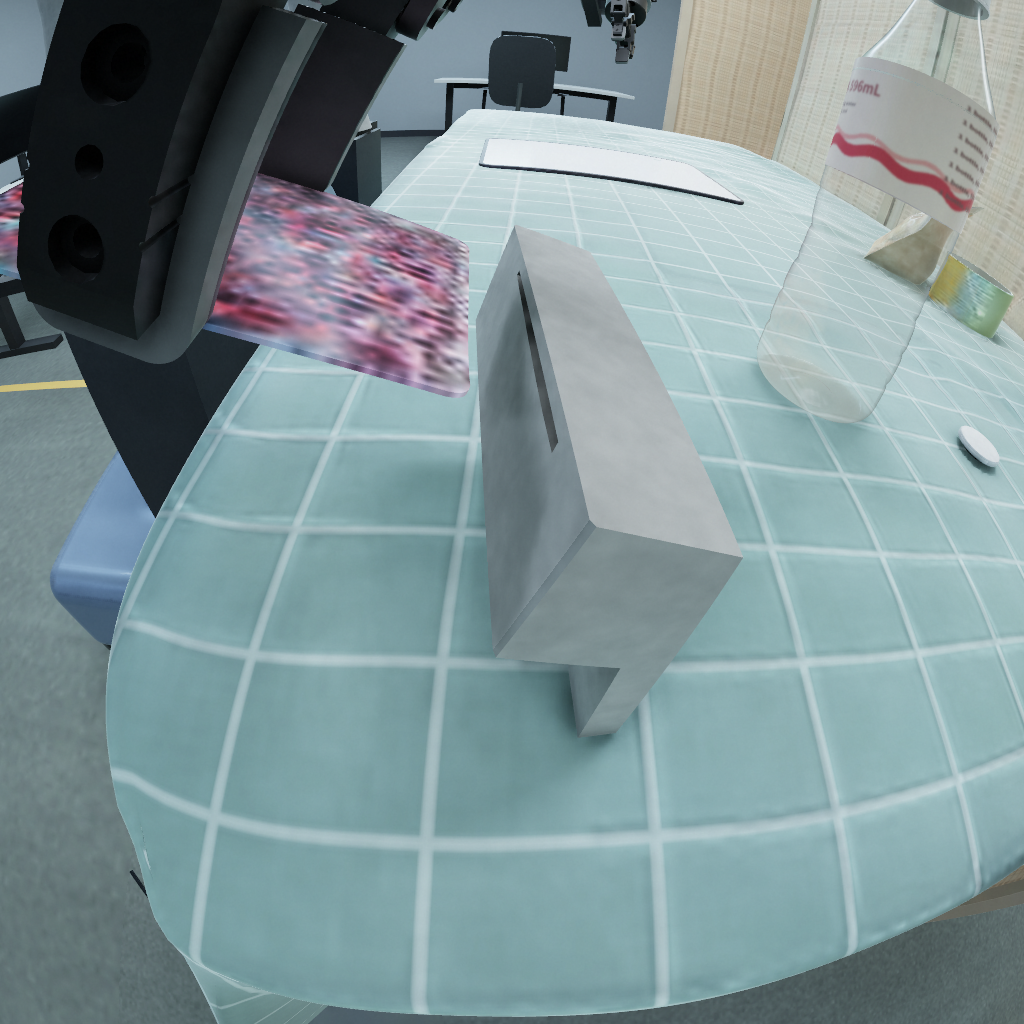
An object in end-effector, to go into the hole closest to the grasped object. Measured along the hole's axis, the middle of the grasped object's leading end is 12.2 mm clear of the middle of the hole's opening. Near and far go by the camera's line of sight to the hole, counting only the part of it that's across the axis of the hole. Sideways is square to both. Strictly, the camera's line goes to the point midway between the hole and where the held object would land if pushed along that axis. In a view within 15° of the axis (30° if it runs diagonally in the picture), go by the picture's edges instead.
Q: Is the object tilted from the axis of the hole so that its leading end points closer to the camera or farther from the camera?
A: Farther
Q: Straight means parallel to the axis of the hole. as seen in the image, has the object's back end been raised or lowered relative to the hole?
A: it's been raised.
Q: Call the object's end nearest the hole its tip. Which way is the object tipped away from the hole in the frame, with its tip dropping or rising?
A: dropping
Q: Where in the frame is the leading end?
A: (468, 302)
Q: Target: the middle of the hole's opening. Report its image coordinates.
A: (531, 338)
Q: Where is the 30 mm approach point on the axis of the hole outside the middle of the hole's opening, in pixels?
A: (357, 291)
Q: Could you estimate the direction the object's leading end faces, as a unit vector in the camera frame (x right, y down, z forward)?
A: [0.89, 0.26, 0.38]
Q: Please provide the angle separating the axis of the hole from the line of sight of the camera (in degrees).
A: 74
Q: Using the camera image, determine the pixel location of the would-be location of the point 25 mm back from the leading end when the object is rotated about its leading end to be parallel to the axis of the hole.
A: (318, 265)
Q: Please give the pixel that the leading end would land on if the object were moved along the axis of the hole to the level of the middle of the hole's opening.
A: (537, 323)
